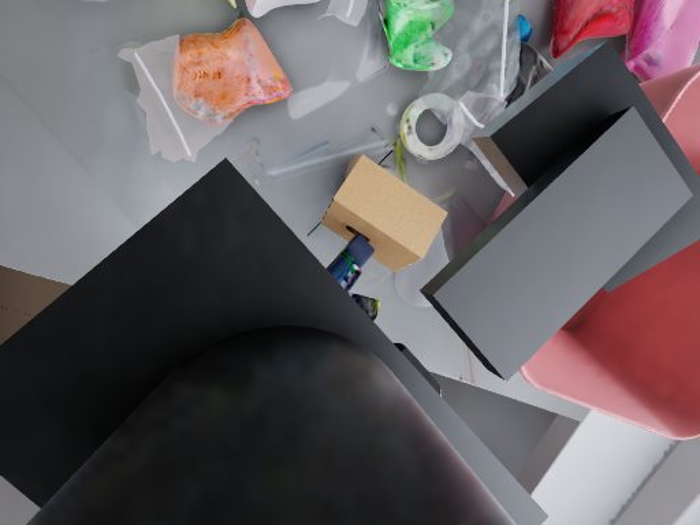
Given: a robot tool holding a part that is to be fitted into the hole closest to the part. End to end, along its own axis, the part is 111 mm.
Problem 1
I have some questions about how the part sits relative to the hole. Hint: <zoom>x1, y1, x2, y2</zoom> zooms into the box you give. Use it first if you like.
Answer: <zoom>260, 200, 400, 340</zoom>
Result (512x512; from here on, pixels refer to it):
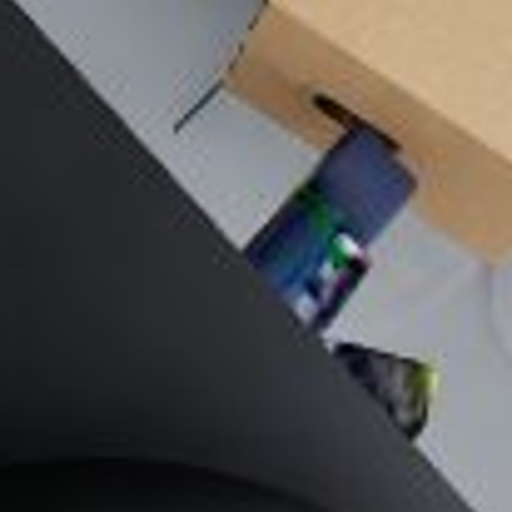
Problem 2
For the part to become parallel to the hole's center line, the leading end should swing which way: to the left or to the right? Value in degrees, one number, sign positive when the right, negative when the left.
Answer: -9
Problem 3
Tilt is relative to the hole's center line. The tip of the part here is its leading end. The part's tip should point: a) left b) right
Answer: a
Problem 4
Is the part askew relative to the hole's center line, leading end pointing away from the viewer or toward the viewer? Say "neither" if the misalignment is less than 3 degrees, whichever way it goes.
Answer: Away
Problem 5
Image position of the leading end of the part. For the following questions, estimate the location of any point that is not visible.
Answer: (386, 155)
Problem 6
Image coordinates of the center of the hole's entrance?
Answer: (357, 125)
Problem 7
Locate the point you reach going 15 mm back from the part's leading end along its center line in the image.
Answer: (328, 220)
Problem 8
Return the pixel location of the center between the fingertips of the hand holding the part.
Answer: (99, 500)
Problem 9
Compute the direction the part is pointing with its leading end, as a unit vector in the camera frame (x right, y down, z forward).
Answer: [0.59, -0.66, 0.47]
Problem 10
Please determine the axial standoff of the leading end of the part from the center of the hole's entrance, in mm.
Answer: 2.5
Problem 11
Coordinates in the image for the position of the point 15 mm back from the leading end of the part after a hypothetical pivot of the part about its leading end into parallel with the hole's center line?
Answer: (338, 235)
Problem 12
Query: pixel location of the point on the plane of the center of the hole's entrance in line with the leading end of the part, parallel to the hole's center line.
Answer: (394, 142)
